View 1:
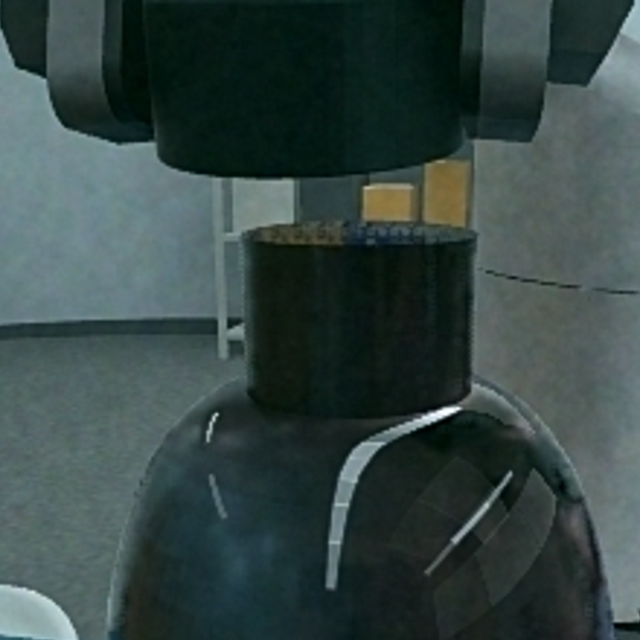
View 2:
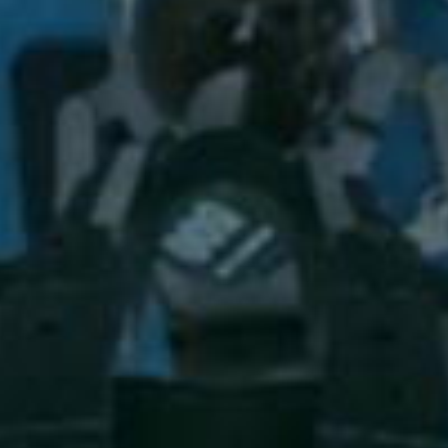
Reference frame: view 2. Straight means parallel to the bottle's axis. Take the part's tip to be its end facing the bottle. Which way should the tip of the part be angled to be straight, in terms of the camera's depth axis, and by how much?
Away from the camera, 14°

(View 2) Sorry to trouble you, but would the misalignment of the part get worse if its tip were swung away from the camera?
No

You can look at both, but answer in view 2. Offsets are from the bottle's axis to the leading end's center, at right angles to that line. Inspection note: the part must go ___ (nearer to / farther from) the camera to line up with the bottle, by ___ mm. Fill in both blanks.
Nearer to, 8 mm

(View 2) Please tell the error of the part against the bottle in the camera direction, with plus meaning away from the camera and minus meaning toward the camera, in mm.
+8 mm

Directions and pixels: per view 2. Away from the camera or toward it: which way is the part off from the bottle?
away

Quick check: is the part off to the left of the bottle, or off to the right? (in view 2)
It's off to the left.

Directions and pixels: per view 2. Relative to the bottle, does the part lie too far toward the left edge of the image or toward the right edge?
It lies too far toward the left edge.

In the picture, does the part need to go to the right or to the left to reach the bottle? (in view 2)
It needs to go to the right.
